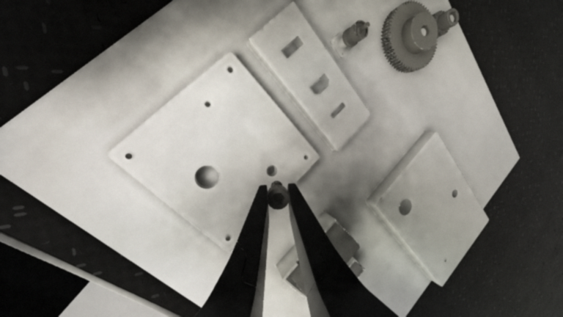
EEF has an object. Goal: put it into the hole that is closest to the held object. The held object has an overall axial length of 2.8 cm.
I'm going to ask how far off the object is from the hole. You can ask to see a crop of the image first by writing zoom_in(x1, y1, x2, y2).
zoom_in(240, 130, 340, 230)
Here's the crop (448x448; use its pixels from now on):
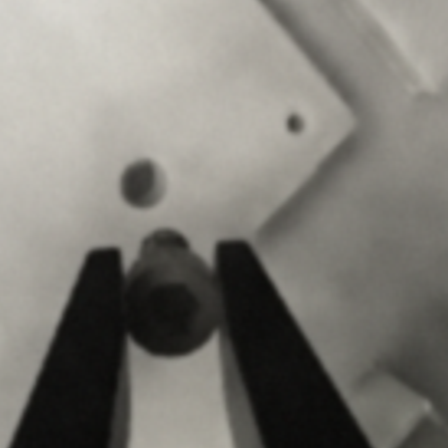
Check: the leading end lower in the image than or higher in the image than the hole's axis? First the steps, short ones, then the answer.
Leading end at x=164, y=253, hole at x=144, y=184
Gap along the axis ≈ 23.3 mm
Pushed straight in, it lands at x=128, y=225
Its miss has a component of 40.1 px down in the image
Scale that way ≈ 5.45 px/mm
Offset = 40.1 / 5.45 = 7.4 mm
=> lower
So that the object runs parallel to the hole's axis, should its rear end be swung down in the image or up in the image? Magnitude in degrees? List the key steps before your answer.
Leading end at x=164, y=253
20 mm back along its center line: x=169, y=290
If it were straight, that would be at x=206, y=285
The difference has a component of 4.0 px down in the image
At about 7.23 px/mm, that's 4.0 / 7.23 = 0.6 mm
Its rear end leans asin(0.6 / 20) = 2° that way, so its leading end points up in the image
=> 2 degrees up
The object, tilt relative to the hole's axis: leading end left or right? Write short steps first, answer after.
Leading end at x=164, y=253
20 mm back along its center line: x=169, y=290
If it were straight, that would be at x=206, y=285
The difference has a component of 35.5 px left
At about 6.99 px/mm, that's 35.5 / 6.99 = 5.1 mm
Its rear end leans asin(5.1 / 20) = 15° that way, so its leading end points right
=> right
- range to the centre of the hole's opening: 16.5 cm
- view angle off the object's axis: 15 degrees
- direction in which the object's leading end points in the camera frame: [-0.06, -0.12, 0.99]
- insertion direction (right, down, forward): [-0.31, -0.09, 0.95]
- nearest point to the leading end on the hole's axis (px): x=183, y=205
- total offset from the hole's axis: 8.0 mm
